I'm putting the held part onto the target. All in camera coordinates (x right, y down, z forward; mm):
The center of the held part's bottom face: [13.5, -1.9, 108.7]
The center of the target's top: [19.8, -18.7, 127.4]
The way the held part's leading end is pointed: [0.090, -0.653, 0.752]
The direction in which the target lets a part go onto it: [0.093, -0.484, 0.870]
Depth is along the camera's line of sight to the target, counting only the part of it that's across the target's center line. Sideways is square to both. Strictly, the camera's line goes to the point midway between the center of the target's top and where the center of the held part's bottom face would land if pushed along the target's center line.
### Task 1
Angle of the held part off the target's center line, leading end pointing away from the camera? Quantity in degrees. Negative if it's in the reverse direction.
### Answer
-12
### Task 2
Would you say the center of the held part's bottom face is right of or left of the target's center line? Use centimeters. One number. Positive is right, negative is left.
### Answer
-0.47
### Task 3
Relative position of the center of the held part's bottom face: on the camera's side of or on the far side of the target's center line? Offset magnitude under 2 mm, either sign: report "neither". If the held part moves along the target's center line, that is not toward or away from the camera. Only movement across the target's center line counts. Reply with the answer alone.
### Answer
far side
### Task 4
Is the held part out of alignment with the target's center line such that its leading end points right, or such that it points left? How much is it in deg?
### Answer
2° right
